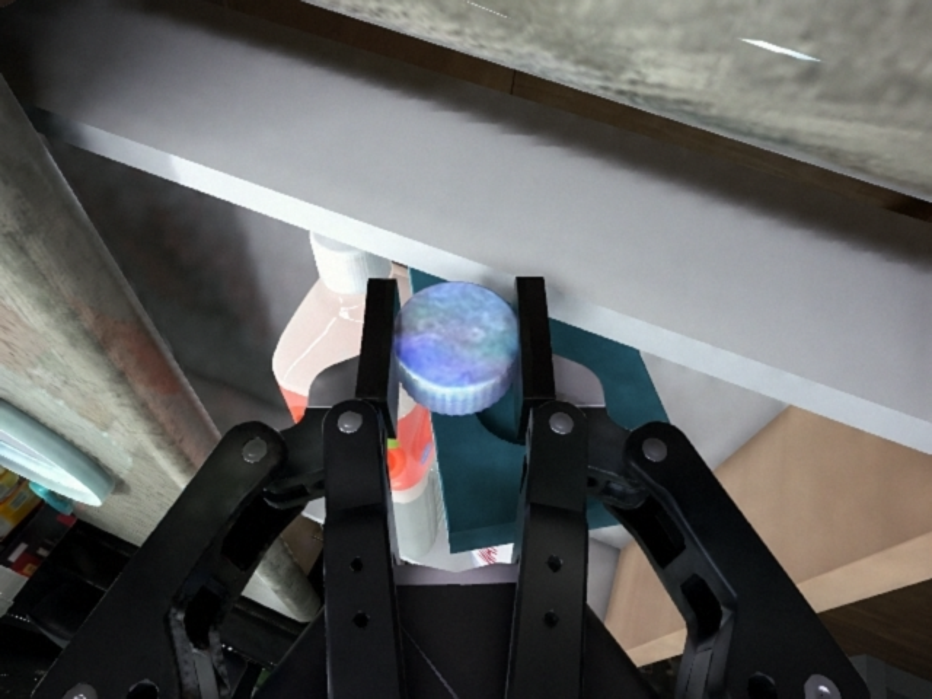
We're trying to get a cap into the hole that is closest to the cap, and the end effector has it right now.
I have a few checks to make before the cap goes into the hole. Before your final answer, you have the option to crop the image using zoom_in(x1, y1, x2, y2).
zoom_in(230, 160, 600, 530)
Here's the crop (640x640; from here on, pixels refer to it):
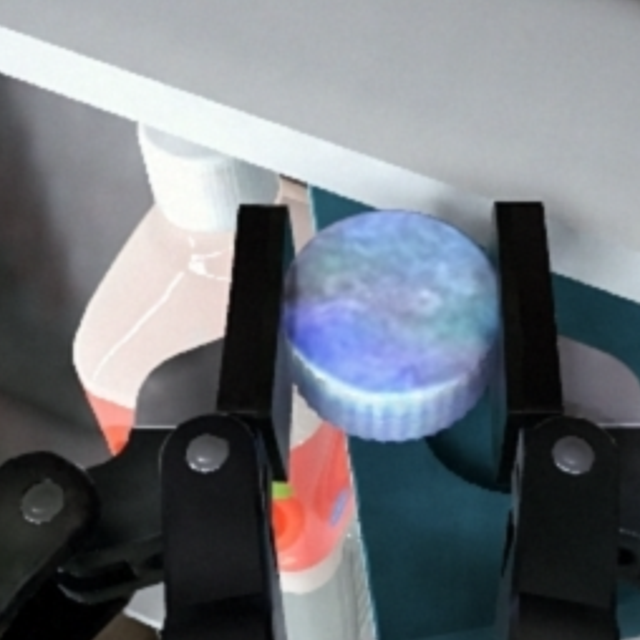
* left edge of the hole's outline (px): (416, 401)
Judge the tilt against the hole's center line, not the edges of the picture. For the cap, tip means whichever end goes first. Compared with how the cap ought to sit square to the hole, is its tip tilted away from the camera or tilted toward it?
Away from the camera
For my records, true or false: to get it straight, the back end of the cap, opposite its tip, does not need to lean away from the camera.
False
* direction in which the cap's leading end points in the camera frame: [-0.01, 0.50, 0.87]
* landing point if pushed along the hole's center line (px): (394, 425)
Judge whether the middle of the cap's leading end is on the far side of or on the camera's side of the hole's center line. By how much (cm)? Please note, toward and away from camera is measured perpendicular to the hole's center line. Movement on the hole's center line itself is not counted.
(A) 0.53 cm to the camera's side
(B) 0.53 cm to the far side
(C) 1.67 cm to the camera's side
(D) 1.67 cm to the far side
A
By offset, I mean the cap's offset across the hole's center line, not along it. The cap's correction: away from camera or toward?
Away from the camera.
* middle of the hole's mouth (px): (513, 406)
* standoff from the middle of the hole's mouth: 2.39 cm
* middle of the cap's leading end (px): (391, 345)
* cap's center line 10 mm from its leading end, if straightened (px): (390, 305)
